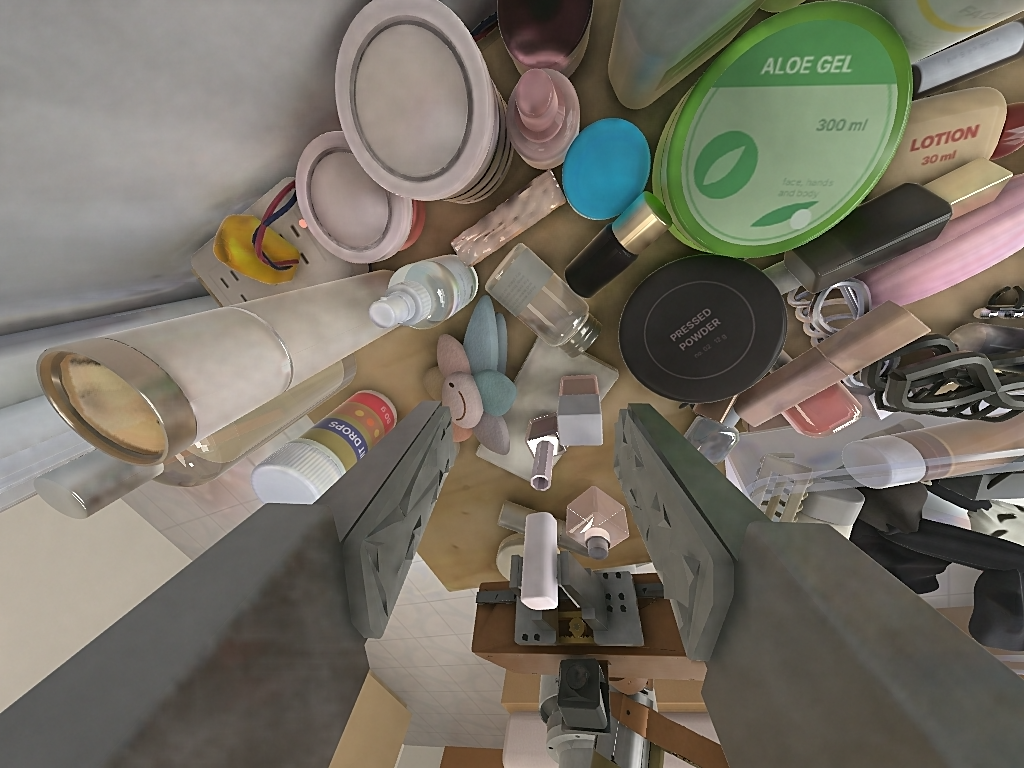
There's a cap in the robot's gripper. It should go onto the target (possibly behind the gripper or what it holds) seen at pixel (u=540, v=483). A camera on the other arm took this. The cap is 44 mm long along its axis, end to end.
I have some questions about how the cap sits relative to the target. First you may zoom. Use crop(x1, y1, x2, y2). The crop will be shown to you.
crop(450, 470, 630, 650)
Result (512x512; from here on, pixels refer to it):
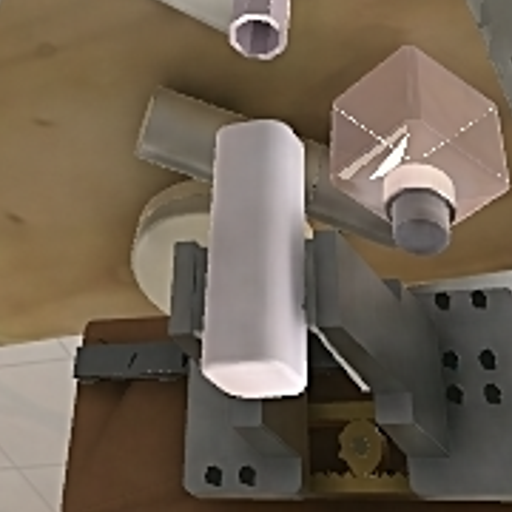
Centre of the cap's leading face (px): [260, 140]
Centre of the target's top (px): [257, 37]
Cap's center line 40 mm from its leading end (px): [254, 359]
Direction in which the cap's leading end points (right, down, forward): [0.10, -0.63, 0.77]
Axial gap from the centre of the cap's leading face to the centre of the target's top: 31.2 mm
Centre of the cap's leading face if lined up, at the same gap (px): [243, 142]
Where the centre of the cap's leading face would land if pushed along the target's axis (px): [272, 35]
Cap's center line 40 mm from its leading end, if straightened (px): [237, 330]
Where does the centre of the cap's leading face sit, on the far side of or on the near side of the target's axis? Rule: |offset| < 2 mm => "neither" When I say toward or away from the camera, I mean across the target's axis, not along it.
neither
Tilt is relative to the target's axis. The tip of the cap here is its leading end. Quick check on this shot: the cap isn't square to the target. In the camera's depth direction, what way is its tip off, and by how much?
Toward the camera, 13°
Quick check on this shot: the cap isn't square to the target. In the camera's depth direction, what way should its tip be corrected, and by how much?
Away from the camera, 13°
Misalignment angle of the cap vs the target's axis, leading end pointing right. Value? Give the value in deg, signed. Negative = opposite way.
-5
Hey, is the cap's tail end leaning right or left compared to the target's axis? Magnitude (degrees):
Right, 5°
